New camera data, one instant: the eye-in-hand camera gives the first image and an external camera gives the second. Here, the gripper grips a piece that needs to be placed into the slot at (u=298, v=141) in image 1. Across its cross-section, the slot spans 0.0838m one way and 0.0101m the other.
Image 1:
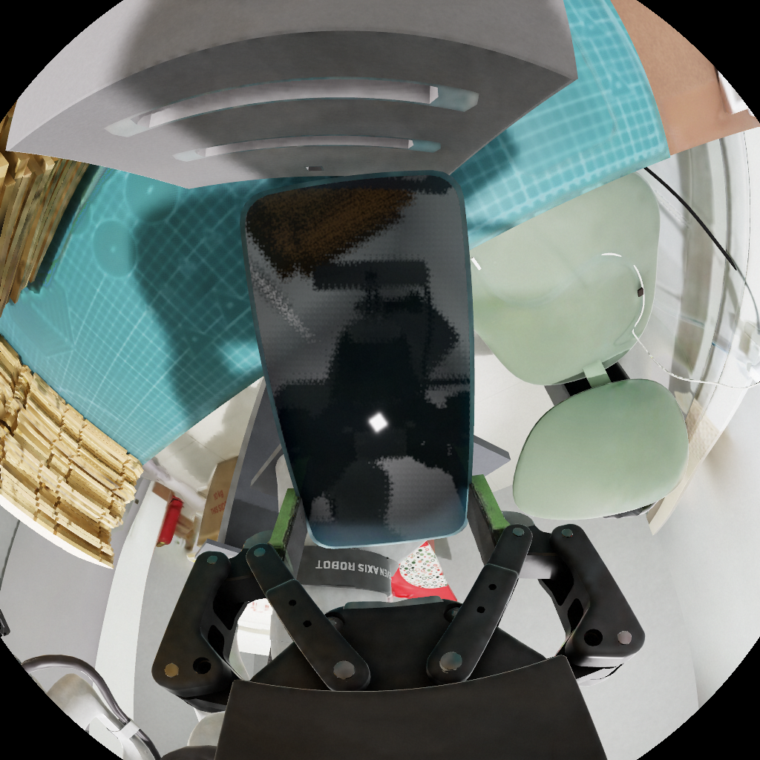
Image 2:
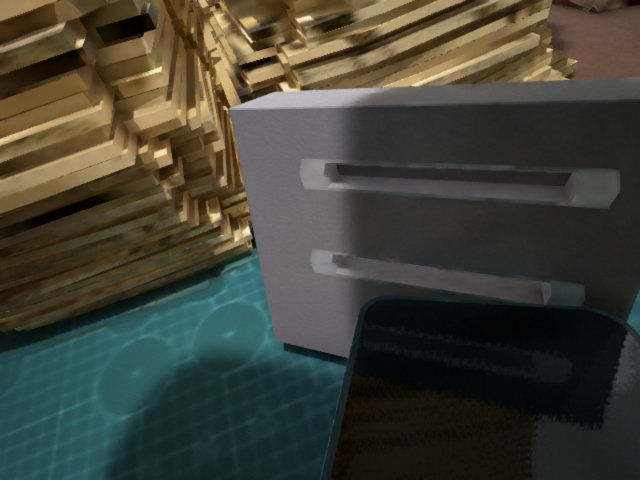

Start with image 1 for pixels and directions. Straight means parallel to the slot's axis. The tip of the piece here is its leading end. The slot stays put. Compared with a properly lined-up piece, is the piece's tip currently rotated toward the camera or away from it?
The tip is rotated 5° away from the camera.

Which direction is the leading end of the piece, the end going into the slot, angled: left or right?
left

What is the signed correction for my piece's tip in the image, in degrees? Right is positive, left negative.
8°

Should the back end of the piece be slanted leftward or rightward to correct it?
It should be slanted leftward.

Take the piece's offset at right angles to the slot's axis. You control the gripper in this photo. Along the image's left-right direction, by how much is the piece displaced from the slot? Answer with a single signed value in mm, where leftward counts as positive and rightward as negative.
-18.6 mm
